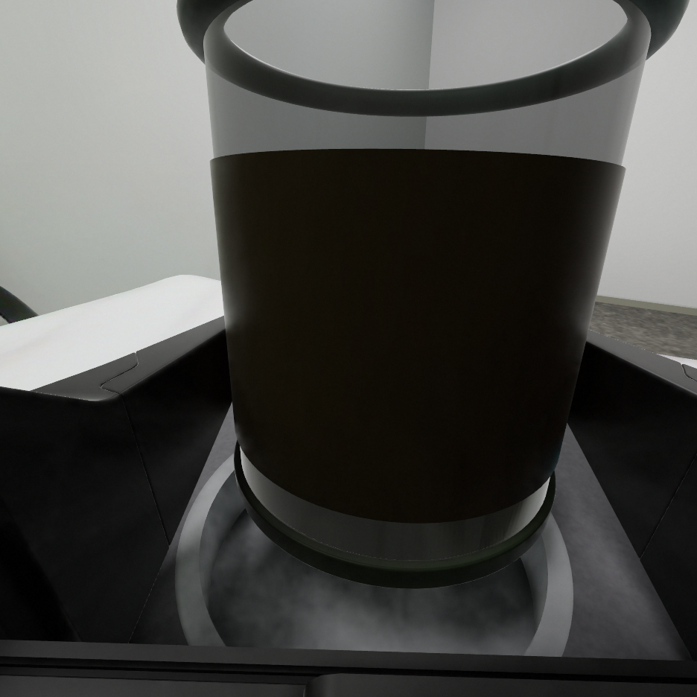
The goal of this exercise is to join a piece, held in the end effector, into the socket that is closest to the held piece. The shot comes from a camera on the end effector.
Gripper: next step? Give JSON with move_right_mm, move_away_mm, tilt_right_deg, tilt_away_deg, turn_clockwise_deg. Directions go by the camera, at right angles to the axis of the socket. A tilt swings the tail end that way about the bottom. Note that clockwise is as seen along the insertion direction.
{"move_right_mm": -4.3, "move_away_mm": -10.8, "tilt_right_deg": 0, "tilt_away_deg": -4, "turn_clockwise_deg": 0}
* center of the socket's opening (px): (371, 508)
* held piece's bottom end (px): (389, 448)
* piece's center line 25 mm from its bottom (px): (394, 367)
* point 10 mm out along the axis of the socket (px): (372, 479)
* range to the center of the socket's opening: 11.6 cm
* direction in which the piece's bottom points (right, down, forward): [-0.03, 0.96, 0.29]
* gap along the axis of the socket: 11.4 mm
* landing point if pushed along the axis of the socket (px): (387, 480)
